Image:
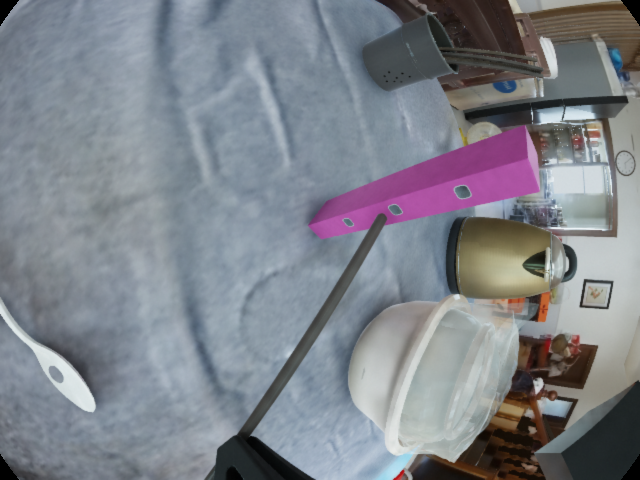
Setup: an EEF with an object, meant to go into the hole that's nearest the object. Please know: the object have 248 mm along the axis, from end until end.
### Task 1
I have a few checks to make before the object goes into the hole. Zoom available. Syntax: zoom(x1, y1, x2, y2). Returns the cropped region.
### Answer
zoom(340, 180, 440, 280)
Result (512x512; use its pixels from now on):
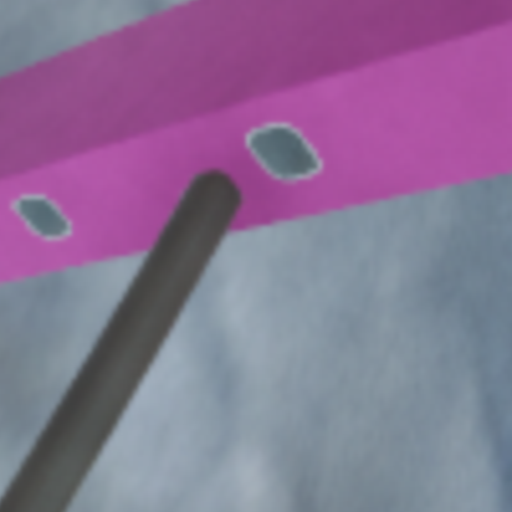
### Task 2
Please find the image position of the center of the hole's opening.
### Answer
[283, 152]
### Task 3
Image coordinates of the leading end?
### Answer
[220, 185]
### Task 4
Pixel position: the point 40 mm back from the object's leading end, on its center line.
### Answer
[58, 463]
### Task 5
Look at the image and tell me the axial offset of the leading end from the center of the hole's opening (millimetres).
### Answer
7.2 mm
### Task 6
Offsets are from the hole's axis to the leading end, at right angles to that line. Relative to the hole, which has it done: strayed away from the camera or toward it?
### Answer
away
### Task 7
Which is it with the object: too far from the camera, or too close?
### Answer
Too far from the camera, 2.2 mm.
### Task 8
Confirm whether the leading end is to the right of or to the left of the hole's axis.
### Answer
left
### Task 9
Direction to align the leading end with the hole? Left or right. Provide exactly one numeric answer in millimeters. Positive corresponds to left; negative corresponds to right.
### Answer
-4.5
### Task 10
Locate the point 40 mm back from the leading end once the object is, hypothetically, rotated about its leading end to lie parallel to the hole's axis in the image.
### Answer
[55, 460]
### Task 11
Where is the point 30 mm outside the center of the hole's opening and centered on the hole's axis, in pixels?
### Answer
[175, 346]
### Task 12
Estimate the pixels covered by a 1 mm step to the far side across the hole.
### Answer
5.5
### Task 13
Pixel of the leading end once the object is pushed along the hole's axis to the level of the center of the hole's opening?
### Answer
[244, 143]
